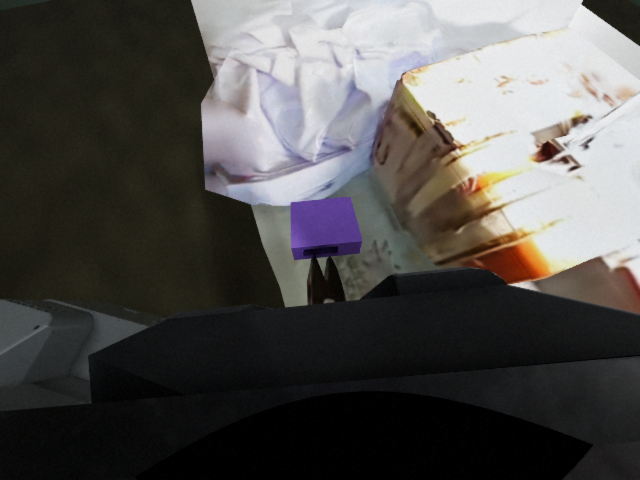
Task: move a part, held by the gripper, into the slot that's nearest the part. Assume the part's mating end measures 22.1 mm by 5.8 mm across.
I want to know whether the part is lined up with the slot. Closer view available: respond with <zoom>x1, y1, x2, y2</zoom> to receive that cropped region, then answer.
<zoom>270, 230, 370, 330</zoom>
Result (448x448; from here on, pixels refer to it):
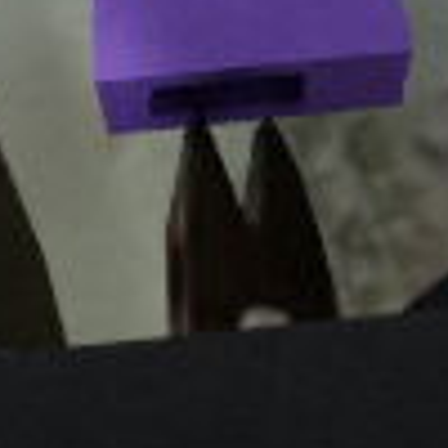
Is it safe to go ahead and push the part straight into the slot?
No. Twist the part 24° anticlockwise, as seen from its tail end. Then guide it straight in.
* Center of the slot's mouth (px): [226, 95]
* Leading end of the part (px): [228, 117]
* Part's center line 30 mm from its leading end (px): [252, 310]
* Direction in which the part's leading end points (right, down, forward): [-0.10, -0.78, 0.62]
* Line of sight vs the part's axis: 56°
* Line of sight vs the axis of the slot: 55°
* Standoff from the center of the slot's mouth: 3.7 mm
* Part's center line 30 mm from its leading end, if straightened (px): [250, 310]
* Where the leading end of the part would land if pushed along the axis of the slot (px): [225, 96]
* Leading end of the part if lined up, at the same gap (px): [229, 116]
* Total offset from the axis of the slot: 0.4 mm
